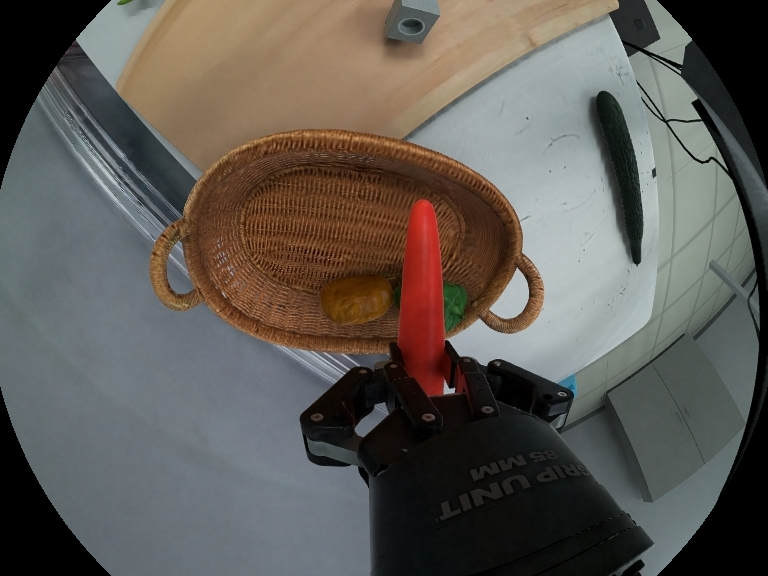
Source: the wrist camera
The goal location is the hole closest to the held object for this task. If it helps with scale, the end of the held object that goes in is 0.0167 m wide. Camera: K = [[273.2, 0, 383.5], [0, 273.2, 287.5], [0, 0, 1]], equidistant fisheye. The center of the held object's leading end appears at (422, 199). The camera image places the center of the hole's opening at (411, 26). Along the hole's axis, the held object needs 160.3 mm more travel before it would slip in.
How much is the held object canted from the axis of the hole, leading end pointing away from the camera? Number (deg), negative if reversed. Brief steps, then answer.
If it were straight, the held object would be seen about 77° from end-on
It's seen about 86° from end-on
Its rear end leans 86 - 77 = 9° away from the camera, so its leading end points toward the camera
=> -9
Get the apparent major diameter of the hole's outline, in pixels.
23 px
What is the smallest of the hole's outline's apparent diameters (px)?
15 px
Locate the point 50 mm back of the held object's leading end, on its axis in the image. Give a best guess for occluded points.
(424, 274)
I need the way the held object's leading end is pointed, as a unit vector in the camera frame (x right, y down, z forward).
[-0.04, -0.97, -0.25]
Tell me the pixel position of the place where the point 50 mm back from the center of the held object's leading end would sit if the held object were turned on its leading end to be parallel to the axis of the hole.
(424, 276)
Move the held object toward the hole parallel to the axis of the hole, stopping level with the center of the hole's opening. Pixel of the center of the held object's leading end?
(409, 28)
